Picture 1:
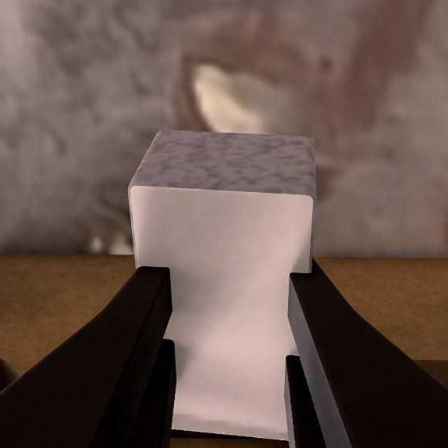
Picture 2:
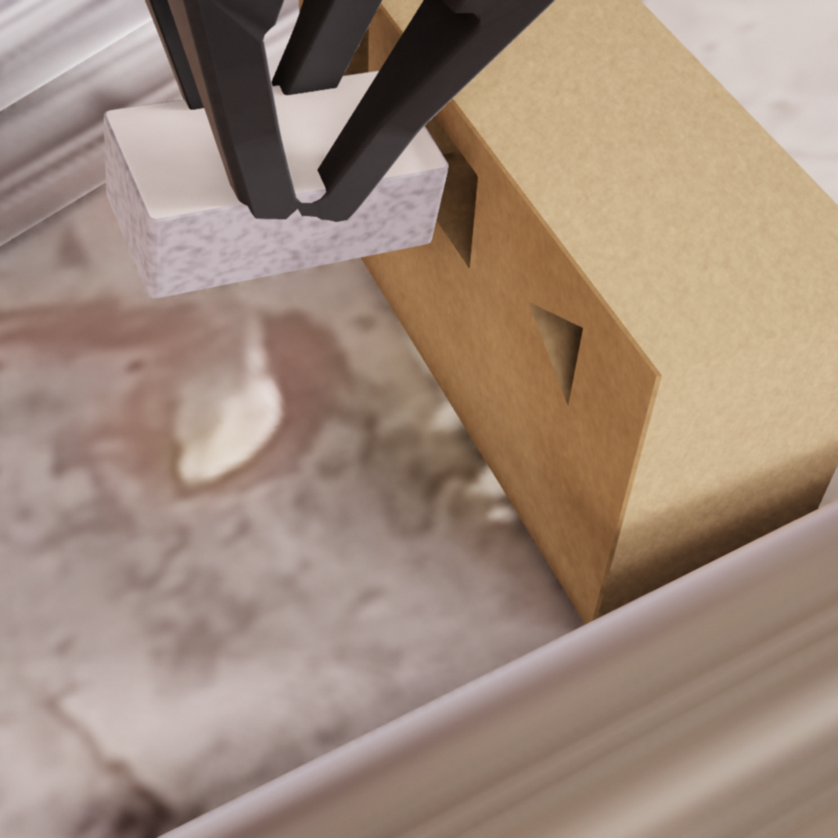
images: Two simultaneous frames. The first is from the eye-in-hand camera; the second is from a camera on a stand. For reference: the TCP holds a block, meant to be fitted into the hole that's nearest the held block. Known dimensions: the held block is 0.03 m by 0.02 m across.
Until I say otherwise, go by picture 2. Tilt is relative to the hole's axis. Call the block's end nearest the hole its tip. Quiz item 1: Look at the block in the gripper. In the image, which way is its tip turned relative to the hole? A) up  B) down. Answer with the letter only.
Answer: B

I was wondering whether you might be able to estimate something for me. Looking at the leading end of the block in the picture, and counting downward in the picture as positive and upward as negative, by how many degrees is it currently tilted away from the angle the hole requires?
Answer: +5°

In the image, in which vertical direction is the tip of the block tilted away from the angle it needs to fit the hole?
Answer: Down

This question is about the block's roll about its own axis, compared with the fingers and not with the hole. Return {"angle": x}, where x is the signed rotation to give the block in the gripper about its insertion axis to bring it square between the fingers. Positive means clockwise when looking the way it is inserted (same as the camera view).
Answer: {"angle": -6}

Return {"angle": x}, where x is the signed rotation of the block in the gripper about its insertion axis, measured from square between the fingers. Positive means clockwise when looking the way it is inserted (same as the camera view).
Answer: {"angle": 6}

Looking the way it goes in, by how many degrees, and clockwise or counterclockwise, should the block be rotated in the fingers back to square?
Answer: It should be rotated 6° counterclockwise back to square.

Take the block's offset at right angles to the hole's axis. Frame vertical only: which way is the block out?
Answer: Toward the top

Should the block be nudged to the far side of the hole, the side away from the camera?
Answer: Yes

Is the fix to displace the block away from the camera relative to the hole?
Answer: Yes

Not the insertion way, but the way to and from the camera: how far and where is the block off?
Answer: 3.2 mm too close to the camera

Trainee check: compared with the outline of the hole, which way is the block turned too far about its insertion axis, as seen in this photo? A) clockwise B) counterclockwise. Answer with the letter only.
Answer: A

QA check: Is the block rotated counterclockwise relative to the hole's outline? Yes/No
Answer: No

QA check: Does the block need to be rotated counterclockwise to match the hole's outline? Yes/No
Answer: Yes

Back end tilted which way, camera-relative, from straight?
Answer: Toward the camera.
